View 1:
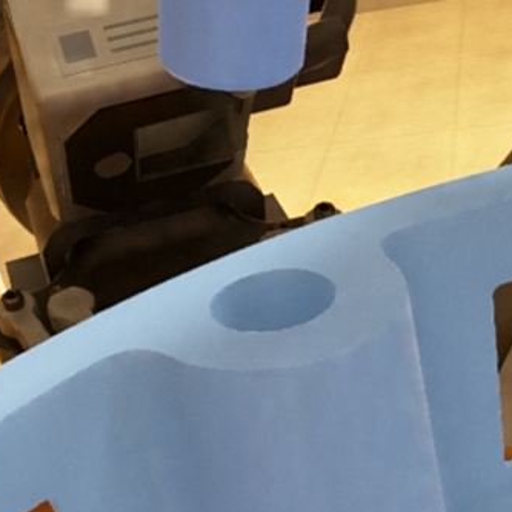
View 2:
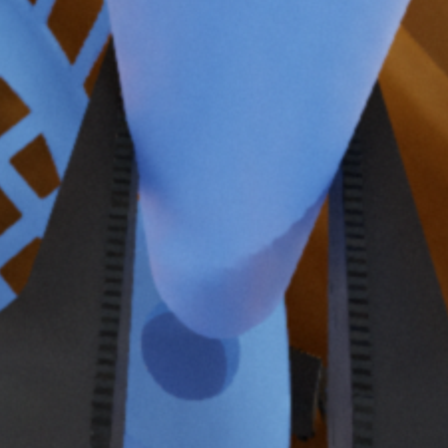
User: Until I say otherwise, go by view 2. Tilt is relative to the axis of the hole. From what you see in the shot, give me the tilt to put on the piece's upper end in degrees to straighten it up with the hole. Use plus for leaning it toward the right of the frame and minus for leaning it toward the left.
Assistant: 10°
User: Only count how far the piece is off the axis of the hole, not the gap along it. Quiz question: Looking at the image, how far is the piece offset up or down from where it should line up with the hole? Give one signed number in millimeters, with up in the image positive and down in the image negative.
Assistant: +2.2 mm
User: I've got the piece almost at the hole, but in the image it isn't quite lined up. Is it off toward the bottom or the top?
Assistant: top
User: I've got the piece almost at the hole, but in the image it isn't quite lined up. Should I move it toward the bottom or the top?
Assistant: bottom
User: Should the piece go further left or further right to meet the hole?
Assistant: right
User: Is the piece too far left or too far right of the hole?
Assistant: left
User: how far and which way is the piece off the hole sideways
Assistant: 1.2 mm left
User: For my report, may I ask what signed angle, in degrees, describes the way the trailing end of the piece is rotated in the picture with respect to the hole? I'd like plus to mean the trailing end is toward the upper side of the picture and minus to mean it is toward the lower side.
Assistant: -7°
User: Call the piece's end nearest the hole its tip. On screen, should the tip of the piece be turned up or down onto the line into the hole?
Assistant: down
